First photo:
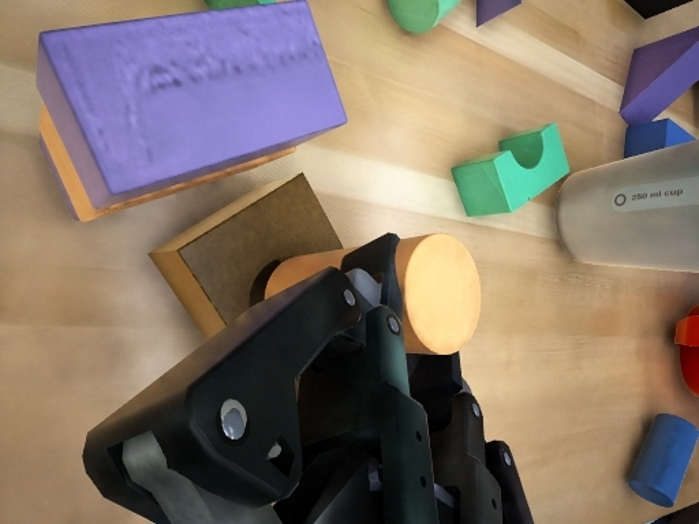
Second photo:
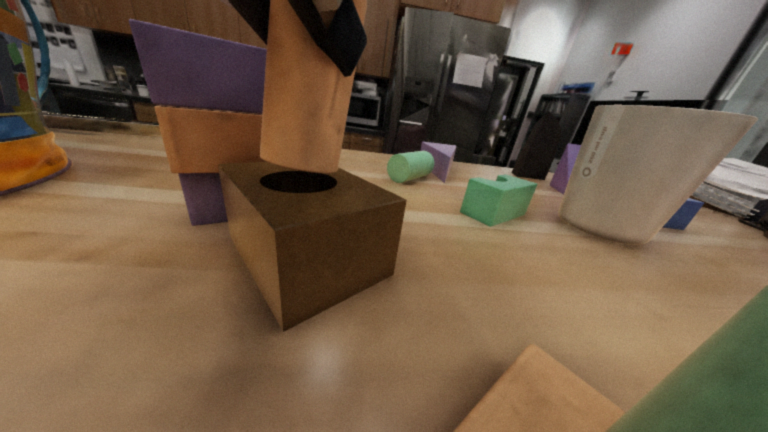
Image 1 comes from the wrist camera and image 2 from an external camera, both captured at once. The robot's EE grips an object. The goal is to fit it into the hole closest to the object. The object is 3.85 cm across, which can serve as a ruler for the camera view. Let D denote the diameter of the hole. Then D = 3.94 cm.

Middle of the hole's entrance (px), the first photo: (291, 300)
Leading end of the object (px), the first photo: (302, 300)
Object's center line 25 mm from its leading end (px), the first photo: (340, 298)
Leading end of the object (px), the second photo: (300, 163)
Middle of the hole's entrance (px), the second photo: (300, 180)
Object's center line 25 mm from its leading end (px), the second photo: (307, 113)
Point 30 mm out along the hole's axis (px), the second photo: (298, 121)
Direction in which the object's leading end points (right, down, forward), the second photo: [-0.24, 0.92, 0.32]
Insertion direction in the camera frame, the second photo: [-0.12, 0.90, 0.42]
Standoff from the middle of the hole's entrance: 9.3 mm
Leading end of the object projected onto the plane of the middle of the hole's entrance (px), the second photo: (301, 180)
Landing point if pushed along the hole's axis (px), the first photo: (292, 299)
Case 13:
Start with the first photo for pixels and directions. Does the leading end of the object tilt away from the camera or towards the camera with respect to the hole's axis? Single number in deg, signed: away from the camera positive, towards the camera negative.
-7
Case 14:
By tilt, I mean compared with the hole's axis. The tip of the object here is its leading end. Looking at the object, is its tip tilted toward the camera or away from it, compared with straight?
toward
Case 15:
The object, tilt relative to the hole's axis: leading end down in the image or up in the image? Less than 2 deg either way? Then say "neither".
Down
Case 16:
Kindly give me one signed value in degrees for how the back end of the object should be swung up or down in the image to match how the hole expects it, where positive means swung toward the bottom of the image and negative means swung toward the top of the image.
+5°
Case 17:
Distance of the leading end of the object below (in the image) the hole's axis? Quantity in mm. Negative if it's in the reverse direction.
-0.2
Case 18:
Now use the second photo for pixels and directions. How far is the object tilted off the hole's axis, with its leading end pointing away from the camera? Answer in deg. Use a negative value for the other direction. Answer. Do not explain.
-3
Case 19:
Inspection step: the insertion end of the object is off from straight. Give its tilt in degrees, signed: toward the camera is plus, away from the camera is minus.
3°
